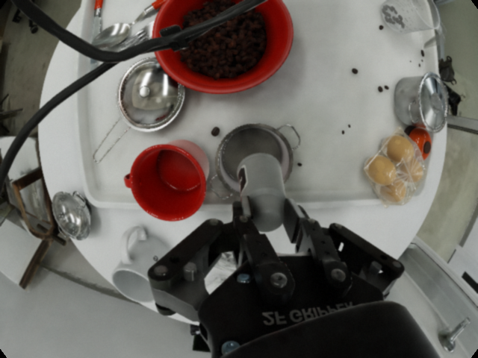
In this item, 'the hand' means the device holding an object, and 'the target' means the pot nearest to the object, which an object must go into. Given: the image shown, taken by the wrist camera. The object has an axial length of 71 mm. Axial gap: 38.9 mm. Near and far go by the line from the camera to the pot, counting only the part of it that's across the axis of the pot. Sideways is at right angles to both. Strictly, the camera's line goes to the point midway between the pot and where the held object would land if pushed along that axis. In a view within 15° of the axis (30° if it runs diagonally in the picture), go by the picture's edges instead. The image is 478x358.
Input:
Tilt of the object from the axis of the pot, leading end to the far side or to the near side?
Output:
near side
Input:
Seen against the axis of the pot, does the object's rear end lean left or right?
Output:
left
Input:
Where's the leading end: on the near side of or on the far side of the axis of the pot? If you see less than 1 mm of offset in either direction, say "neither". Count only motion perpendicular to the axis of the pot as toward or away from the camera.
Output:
neither
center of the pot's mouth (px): [254, 163]
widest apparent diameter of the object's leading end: 44 px
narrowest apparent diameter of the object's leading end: 36 px
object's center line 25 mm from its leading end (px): [261, 186]
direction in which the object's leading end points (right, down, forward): [-0.01, -0.61, 0.80]
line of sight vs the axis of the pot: 16°
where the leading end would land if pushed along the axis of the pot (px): [255, 162]
